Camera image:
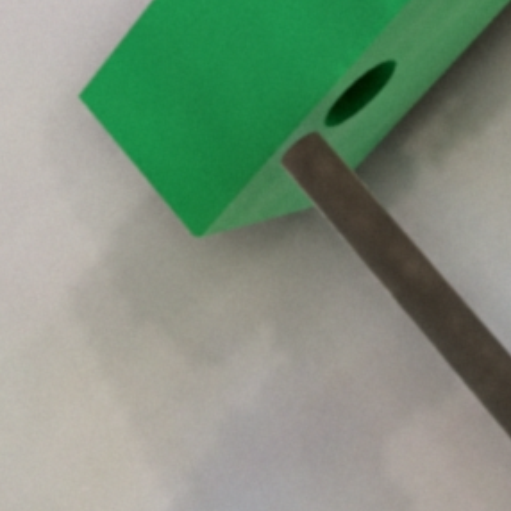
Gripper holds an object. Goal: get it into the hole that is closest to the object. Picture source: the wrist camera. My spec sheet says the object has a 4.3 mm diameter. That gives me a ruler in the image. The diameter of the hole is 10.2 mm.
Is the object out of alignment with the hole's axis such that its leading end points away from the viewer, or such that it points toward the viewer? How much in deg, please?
4° away

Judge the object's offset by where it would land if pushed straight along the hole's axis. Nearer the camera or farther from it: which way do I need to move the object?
Farther from it.

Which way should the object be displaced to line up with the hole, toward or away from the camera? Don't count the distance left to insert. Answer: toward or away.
away

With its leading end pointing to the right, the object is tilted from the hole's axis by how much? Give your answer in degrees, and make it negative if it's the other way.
1
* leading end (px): (300, 148)
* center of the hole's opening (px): (360, 94)
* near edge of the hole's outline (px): (352, 82)
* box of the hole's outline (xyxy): [324, 59, 396, 127]
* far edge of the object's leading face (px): (306, 154)
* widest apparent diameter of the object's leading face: 50 px
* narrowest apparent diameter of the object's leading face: 17 px
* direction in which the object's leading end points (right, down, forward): [-0.62, -0.71, 0.34]
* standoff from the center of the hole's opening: 6.1 mm
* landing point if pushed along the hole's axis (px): (256, 99)
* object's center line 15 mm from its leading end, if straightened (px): (415, 278)
